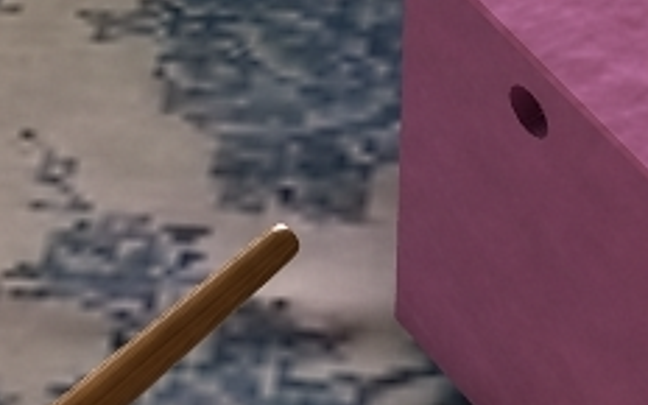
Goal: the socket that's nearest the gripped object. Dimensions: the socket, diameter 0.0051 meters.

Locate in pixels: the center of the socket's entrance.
(528, 111)
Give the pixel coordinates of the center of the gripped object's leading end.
(290, 235)
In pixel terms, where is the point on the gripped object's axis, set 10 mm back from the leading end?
(198, 314)
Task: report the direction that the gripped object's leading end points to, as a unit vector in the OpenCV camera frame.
[0.74, -0.61, 0.28]
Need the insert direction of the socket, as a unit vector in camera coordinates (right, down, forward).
[0.82, -0.47, 0.32]
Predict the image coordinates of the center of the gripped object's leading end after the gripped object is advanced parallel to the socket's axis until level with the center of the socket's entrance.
(532, 91)
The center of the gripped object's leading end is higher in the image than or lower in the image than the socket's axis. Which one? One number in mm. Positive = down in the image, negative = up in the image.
-1
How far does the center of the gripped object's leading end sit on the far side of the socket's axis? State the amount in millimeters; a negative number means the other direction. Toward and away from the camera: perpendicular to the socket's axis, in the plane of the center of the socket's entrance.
-3
